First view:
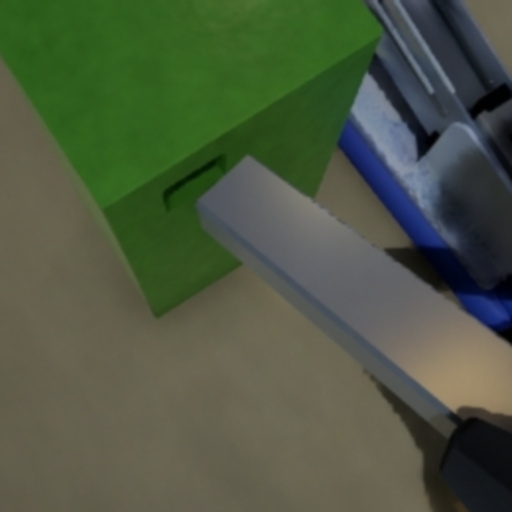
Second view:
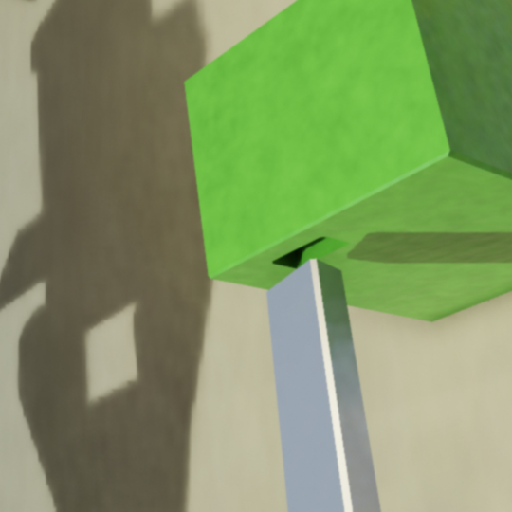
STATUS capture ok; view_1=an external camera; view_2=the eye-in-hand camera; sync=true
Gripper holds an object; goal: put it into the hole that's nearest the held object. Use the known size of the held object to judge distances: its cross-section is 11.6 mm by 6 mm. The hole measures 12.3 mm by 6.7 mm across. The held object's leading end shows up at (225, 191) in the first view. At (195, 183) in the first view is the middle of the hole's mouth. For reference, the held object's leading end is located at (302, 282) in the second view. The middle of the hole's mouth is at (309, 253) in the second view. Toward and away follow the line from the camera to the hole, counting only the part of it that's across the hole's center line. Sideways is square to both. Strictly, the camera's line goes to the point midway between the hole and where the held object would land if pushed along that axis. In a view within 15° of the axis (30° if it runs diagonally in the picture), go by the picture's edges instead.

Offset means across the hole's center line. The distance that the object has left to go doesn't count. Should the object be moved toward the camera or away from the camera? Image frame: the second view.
away from the camera
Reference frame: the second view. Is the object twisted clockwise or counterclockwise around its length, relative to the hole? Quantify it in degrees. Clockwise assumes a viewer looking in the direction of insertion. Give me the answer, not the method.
counterclockwise, 1 degree
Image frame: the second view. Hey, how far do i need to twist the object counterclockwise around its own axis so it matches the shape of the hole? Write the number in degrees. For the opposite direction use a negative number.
-1
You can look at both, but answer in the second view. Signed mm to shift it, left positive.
-2 mm
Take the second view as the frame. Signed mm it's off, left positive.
2 mm
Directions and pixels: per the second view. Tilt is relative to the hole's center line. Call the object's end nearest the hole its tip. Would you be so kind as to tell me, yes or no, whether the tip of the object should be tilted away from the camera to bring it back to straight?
No
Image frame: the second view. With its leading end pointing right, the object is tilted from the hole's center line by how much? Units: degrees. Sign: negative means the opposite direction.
2
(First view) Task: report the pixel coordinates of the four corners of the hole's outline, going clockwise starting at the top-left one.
(161, 191), (226, 151), (225, 175), (166, 213)
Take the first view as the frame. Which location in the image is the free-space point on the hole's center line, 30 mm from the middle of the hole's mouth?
(294, 329)
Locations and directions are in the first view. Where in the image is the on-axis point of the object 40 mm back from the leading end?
(439, 361)
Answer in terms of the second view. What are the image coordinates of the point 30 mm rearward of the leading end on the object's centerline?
(325, 460)
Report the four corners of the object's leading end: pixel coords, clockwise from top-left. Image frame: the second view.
(263, 294), (312, 256), (341, 270), (291, 306)
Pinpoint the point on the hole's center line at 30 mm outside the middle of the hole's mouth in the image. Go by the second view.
(342, 438)
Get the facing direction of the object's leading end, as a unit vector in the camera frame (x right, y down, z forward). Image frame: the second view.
[-0.04, -0.71, 0.70]
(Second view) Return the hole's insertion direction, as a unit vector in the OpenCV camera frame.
[-0.12, -0.88, 0.46]
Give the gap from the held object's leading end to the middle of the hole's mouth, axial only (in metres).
0.007 m
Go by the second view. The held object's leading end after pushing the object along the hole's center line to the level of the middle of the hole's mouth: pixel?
(295, 243)
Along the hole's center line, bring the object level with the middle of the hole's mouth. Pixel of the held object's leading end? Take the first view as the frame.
(203, 158)
